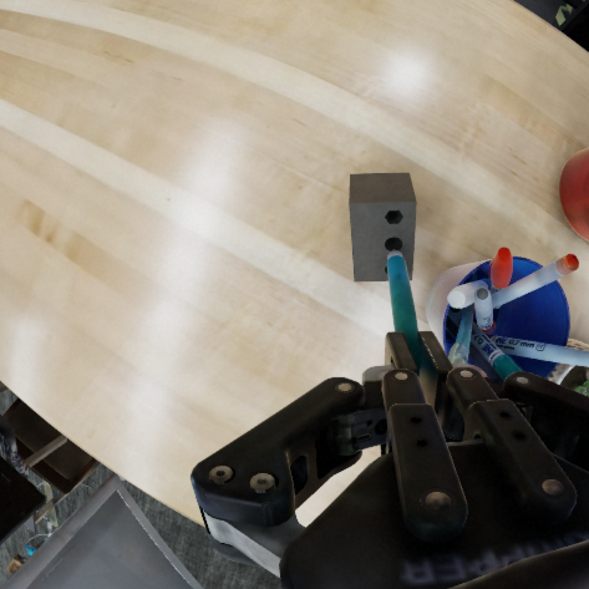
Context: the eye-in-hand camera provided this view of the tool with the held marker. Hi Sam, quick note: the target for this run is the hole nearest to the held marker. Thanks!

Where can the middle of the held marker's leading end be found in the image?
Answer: [394, 250]

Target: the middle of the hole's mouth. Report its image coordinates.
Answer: [393, 244]

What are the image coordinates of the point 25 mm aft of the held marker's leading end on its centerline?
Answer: [397, 273]

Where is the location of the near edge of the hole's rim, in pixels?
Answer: [392, 237]

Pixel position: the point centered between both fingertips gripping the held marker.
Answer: [407, 353]

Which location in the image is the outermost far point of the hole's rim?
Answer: [394, 251]

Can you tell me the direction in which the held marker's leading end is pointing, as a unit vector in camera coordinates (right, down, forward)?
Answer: [0.05, -0.63, 0.78]

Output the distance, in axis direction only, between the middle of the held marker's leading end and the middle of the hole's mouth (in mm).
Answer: 1.0

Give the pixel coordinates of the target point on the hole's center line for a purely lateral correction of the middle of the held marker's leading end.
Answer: [393, 245]

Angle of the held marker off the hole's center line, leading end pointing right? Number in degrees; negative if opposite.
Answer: -2

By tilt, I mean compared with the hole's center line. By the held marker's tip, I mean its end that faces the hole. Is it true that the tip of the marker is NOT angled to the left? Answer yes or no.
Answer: no

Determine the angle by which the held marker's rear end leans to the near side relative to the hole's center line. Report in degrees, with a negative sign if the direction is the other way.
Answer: 7

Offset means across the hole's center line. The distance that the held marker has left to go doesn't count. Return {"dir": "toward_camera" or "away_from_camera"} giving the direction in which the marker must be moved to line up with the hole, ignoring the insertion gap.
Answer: {"dir": "toward_camera"}

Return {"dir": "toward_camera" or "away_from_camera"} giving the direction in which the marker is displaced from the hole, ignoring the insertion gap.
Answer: {"dir": "away_from_camera"}
